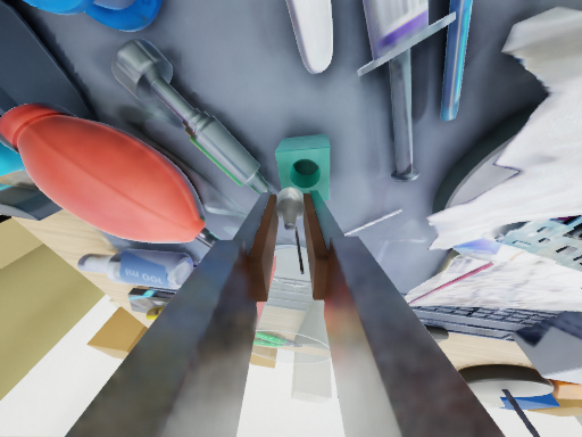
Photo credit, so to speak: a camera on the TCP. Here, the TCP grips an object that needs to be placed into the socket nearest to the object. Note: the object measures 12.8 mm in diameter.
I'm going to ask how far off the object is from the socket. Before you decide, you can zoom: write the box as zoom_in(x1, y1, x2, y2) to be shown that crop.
zoom_in(190, 120, 340, 270)
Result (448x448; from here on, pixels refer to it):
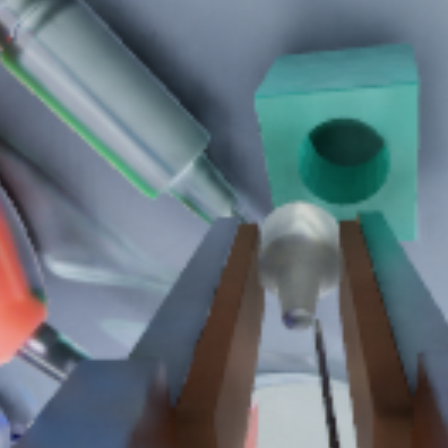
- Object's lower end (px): (300, 237)
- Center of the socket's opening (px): (343, 164)
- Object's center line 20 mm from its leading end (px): (297, 321)
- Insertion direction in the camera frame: [0.12, -0.62, 0.78]
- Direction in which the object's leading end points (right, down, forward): [0.02, -0.64, 0.77]
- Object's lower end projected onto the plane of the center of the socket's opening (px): (309, 195)

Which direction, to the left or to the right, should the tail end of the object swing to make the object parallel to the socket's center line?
Left

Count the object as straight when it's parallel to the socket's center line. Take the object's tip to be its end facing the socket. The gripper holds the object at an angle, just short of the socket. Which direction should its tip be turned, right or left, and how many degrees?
Right, 6 degrees

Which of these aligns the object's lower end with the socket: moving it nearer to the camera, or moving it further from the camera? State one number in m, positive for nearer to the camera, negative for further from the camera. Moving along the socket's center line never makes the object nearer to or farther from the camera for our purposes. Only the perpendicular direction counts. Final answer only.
0.0071

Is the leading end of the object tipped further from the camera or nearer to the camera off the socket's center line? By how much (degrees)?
1° nearer
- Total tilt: 6°
